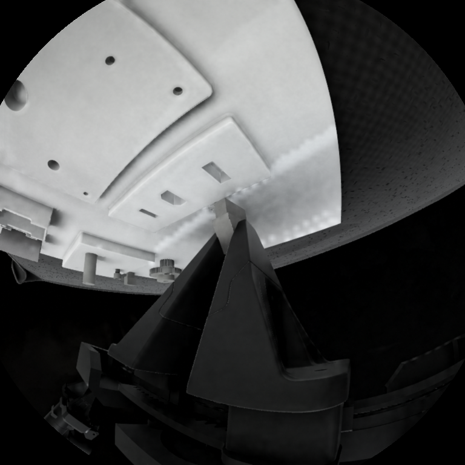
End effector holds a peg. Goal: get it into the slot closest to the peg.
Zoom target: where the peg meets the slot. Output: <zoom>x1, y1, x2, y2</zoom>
<zoom>190, 140, 290, 240</zoom>
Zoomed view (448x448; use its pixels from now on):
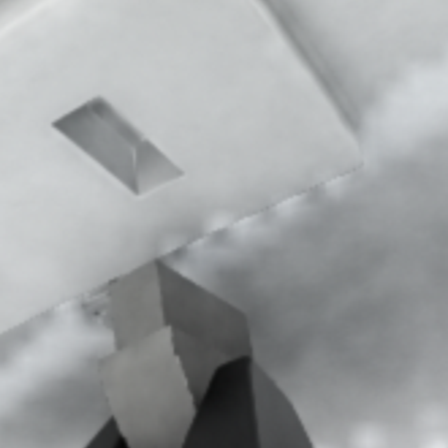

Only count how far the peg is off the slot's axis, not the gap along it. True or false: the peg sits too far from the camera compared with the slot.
True

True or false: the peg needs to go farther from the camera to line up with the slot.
False

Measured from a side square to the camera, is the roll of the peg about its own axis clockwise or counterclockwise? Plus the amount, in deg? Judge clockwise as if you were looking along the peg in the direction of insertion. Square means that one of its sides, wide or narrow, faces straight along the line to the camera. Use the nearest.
Counterclockwise, 32°

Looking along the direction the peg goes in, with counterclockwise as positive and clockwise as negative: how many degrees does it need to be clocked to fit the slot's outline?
-5°

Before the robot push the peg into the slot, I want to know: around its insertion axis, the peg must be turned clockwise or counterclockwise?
Clockwise

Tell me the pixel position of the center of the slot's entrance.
(121, 150)

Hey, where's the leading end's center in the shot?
(180, 299)

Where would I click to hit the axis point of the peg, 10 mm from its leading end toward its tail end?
(192, 375)

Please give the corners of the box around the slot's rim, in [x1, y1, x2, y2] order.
[50, 95, 185, 198]

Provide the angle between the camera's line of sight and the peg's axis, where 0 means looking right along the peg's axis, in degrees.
60°

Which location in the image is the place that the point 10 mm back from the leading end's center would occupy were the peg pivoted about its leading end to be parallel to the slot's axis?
(191, 374)

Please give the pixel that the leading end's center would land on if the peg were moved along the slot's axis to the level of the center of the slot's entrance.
(160, 163)

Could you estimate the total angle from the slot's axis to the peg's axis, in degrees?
1°
